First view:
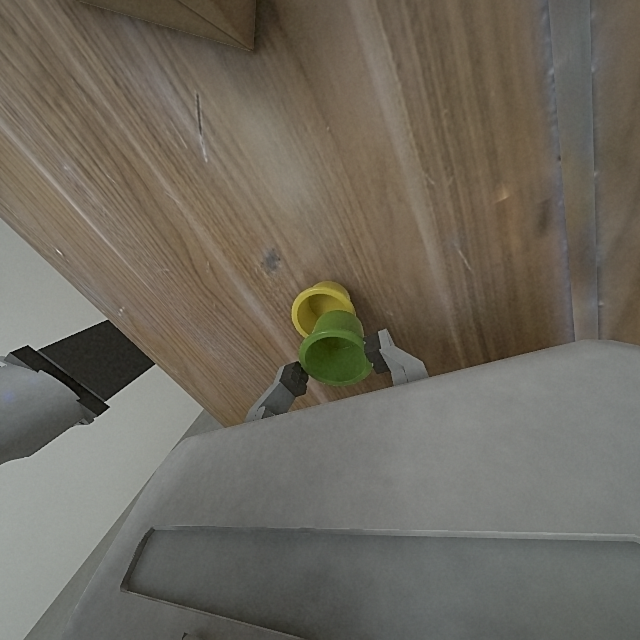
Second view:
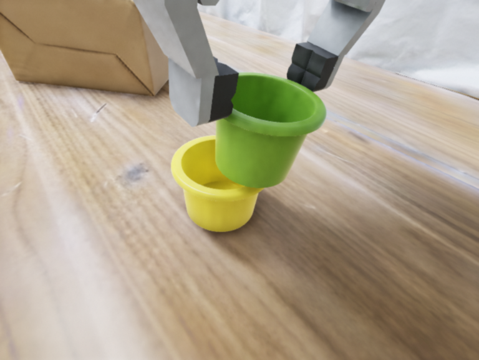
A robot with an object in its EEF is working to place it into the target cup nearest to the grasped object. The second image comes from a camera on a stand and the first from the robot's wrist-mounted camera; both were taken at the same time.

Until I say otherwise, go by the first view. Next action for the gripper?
Swing the object's rear end 3 degrees left and 3 degrees to the near side, pivoting on its leading end. Shift the object 16 mm left and 4 mm to the near side. Then slide it straight in.
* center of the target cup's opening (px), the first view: [322, 318]
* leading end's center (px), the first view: [338, 330]
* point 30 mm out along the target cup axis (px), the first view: [314, 338]
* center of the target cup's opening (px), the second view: [222, 160]
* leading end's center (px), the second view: [252, 161]
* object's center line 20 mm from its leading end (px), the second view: [260, 128]
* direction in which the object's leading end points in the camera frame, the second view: [-0.14, 0.71, 0.69]
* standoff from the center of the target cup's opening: 4 mm
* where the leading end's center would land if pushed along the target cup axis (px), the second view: [251, 167]
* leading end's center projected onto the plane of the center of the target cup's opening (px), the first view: [339, 327]
